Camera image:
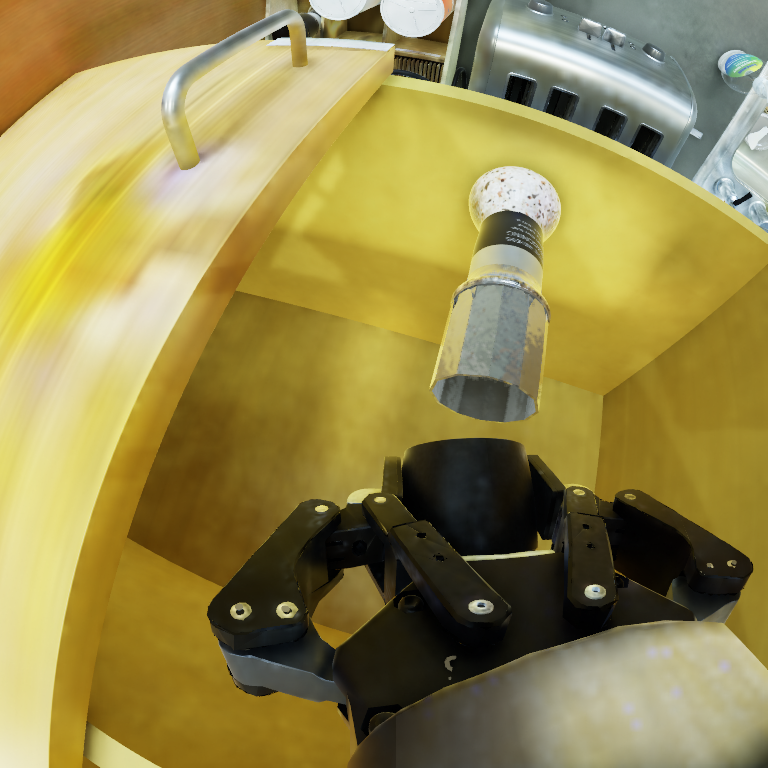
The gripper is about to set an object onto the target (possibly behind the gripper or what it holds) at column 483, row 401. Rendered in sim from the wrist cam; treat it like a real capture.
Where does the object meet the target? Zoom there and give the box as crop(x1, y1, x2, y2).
crop(350, 320, 640, 610)
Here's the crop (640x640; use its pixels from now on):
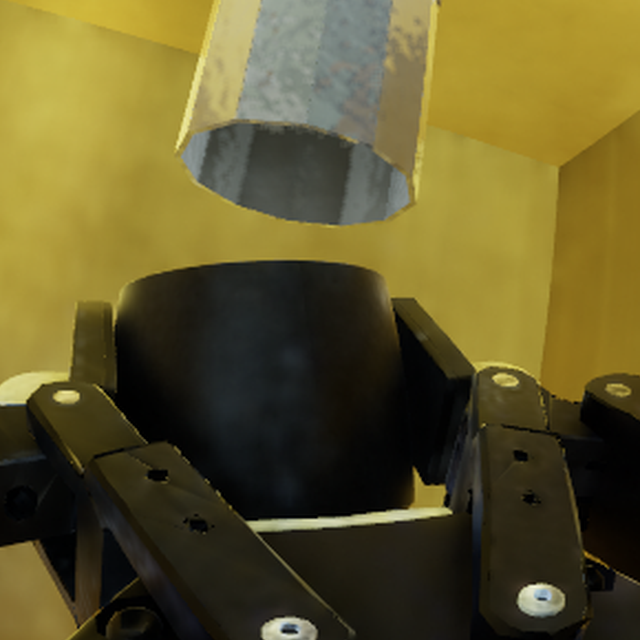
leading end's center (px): (253, 287)
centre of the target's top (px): (294, 180)
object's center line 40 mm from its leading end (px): (257, 498)
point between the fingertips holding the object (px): (241, 340)
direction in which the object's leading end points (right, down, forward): [0.01, -0.94, 0.35]
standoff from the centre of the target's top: 24 mm
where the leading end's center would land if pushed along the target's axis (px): (278, 175)
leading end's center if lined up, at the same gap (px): (270, 292)
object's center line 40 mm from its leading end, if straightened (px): (201, 492)
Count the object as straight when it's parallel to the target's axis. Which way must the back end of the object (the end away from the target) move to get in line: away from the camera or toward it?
Toward it
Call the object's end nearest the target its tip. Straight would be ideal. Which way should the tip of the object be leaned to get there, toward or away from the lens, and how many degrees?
Away from the lens, 5°
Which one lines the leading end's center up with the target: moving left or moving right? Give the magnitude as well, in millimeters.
right, 3 mm
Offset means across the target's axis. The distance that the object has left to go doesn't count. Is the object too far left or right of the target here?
left
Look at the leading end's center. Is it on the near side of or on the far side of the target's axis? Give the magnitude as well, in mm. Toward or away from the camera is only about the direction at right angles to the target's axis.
near side, 1 mm
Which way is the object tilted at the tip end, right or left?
Left
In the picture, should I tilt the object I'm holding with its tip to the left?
No
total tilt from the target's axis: 16°
